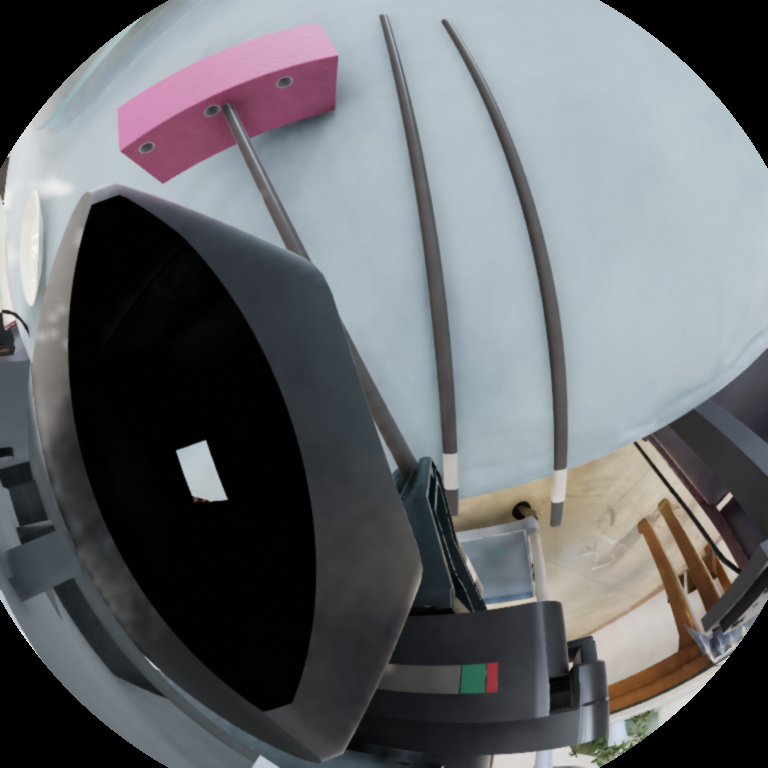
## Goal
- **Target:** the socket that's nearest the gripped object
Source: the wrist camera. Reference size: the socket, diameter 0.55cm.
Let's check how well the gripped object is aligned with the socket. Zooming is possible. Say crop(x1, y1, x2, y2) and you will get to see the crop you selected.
crop(180, 60, 280, 160)
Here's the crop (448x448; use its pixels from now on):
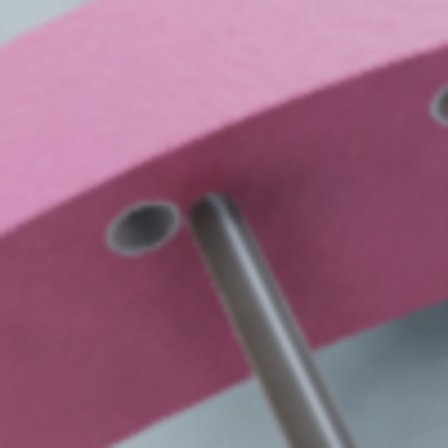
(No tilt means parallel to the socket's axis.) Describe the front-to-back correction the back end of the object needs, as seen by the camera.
Leaning toward the camera
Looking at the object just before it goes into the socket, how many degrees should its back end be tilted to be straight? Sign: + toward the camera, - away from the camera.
+3°
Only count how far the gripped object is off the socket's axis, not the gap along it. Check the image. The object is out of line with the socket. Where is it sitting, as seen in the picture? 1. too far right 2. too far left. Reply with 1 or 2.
1
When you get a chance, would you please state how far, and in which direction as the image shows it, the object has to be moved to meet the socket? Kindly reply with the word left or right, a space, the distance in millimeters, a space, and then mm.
left 5.6 mm
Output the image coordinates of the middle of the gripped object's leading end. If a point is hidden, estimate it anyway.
(207, 204)
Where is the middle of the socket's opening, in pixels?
(143, 227)
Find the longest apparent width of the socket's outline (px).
68
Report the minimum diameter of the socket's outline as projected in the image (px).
40
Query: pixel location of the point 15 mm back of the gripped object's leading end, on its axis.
(259, 314)
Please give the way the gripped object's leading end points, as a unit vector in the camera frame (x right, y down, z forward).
[-0.43, -0.85, -0.32]
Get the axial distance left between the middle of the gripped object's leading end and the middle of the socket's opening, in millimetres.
0.8
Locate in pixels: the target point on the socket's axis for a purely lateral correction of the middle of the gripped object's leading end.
(145, 233)
